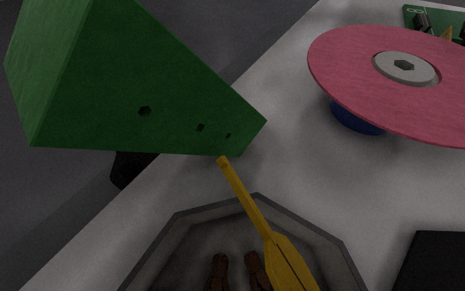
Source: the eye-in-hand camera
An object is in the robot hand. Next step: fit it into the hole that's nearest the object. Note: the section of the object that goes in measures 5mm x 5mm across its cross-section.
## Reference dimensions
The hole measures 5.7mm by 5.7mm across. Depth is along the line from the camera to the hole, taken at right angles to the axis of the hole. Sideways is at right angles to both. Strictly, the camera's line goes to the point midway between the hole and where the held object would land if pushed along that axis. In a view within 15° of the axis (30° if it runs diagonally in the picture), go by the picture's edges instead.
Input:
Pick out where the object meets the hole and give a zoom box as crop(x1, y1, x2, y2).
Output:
crop(160, 90, 280, 210)
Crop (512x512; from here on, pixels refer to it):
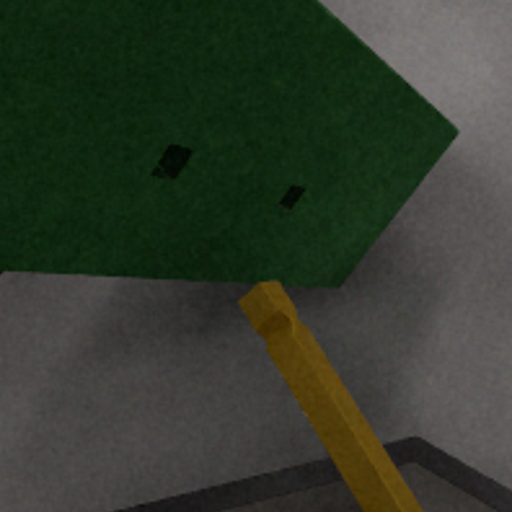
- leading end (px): [257, 290]
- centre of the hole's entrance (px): [172, 162]
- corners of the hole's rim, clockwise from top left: [171, 142], [194, 150], [173, 181], [149, 175]
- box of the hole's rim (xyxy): [149, 142, 194, 181]
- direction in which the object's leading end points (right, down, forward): [-0.52, -0.79, 0.32]
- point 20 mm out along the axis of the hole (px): [262, 247]
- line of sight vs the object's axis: 72.4°
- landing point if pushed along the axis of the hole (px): [168, 202]
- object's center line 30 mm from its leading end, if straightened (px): [413, 444]
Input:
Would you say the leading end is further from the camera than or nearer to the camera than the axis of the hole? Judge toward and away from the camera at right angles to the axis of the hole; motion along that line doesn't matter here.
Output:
further
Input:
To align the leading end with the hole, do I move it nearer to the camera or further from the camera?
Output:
nearer
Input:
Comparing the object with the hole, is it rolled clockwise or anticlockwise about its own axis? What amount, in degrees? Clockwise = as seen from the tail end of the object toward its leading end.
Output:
Hard to tell from this view: probably between 6.0° clockwise and 24.0° anticlockwise. A closer look or another angle would help.
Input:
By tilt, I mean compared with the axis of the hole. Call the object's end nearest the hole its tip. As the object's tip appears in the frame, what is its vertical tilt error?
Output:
Tip tilted up
